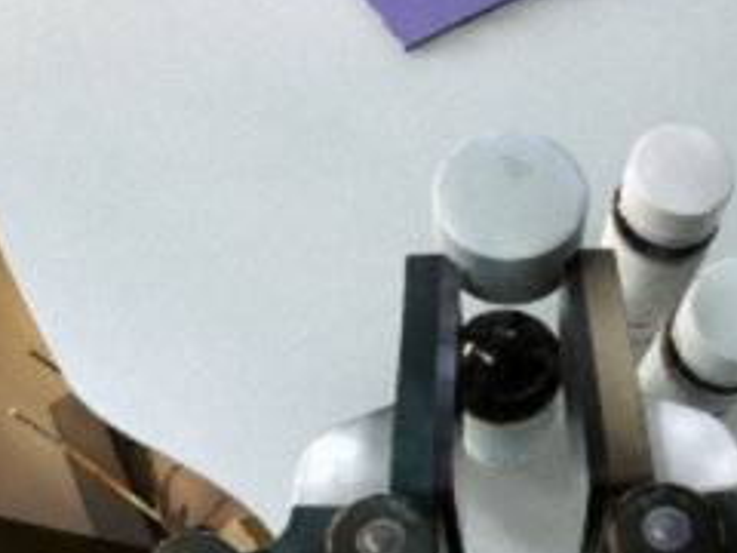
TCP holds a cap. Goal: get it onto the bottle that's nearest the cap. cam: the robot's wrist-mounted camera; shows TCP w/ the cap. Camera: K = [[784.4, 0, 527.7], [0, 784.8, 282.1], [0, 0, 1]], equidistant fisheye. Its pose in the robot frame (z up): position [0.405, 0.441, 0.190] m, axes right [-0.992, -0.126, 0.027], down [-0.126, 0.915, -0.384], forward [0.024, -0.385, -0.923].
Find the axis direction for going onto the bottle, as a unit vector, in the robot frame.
[0.00, 0.00, -1.00]
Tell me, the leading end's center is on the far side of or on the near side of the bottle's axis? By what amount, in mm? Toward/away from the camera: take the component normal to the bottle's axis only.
7.1 mm to the far side
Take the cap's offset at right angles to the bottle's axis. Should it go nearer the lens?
Yes
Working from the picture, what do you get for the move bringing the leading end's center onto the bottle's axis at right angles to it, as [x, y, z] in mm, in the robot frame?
[-0.3, 7.1, 0.0]
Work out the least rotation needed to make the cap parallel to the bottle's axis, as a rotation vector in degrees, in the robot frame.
[-3, 0, 0]
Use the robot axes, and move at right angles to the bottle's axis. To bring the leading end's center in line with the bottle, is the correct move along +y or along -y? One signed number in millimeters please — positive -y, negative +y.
-7.1
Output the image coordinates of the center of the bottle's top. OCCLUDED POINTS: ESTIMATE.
(504, 350)
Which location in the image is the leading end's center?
(509, 240)
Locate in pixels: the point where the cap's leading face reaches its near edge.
(509, 306)
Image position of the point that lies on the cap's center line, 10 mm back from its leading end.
(510, 204)
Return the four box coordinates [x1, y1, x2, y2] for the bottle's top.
[460, 309, 548, 393]
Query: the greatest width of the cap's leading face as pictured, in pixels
145
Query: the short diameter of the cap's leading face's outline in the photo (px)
126
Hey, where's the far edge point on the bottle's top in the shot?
(505, 309)
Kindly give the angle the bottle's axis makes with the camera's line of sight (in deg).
18
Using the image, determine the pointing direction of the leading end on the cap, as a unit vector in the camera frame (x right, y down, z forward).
[-0.03, 0.44, 0.90]
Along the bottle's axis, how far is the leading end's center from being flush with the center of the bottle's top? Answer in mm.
31.5 mm
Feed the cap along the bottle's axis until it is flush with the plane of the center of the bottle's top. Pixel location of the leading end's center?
(508, 314)
